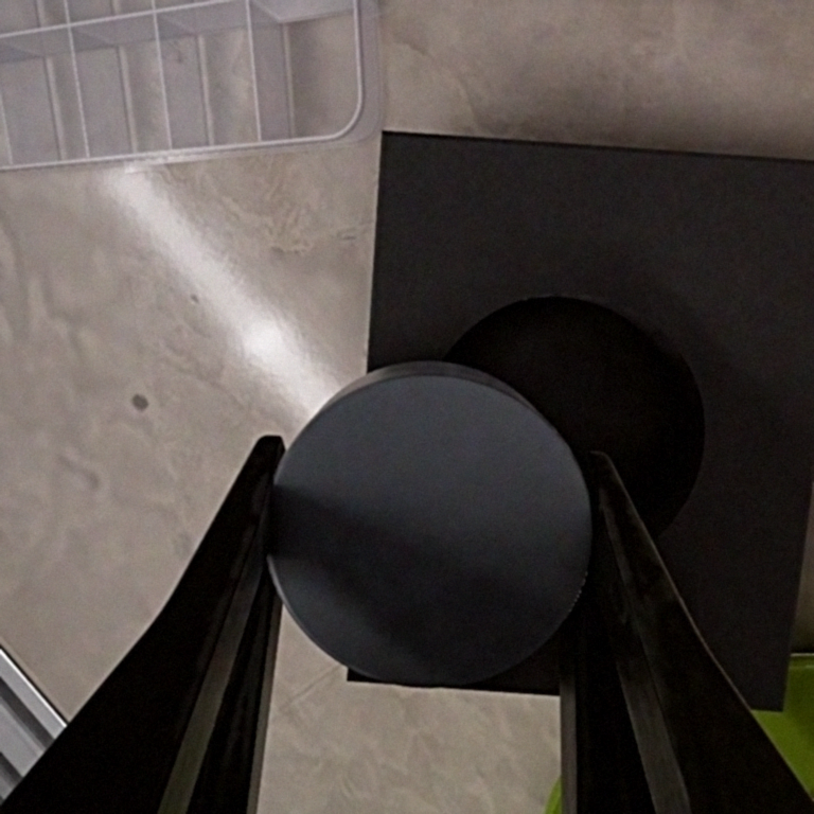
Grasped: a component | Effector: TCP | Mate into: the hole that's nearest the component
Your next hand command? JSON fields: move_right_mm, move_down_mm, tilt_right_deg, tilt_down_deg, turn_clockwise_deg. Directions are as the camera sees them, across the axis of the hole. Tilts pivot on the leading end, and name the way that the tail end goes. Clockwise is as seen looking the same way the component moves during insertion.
{"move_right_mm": 26.4, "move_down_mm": -9.4, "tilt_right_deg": 1, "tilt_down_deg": -3, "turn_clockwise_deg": 0}
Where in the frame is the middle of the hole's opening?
(562, 436)
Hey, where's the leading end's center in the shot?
(426, 502)
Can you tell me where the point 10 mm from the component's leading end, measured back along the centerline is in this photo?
(427, 520)
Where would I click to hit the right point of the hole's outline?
(704, 437)
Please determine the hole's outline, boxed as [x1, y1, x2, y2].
[420, 293, 704, 574]
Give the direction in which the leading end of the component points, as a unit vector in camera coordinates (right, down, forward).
[0.02, -0.16, 0.99]
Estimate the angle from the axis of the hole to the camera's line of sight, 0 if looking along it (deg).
15
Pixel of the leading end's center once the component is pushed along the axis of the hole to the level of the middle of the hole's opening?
(425, 484)
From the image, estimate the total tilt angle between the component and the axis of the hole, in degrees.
3
